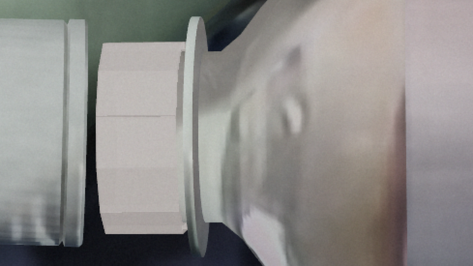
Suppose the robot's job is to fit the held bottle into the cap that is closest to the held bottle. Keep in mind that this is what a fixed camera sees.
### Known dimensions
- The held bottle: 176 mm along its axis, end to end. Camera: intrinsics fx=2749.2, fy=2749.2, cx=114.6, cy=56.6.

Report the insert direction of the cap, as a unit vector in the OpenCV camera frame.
[-1.00, -0.02, -0.03]
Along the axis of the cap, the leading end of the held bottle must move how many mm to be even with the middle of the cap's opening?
3.8 mm
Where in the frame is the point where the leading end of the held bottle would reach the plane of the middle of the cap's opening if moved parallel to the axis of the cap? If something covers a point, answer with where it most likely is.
(84, 137)
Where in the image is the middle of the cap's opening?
(84, 132)
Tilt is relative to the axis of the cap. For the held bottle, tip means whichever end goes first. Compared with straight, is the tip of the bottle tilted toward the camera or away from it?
The tip is tilted 8° away from the camera.
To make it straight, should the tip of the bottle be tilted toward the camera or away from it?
The tip should be tilted 8° toward the camera.
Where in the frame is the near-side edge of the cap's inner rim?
(86, 132)
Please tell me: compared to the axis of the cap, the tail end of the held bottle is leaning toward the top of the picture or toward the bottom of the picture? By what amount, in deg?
up, 2 degrees
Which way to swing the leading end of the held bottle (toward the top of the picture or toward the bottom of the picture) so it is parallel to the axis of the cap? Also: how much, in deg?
up, 2 degrees
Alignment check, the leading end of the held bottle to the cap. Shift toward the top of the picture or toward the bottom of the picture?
up
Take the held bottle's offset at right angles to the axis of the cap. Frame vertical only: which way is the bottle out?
Toward the bottom
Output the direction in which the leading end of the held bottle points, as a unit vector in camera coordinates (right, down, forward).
[-0.99, 0.01, 0.11]
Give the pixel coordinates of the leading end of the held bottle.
(107, 137)
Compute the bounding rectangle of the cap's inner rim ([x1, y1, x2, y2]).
[81, 32, 87, 233]
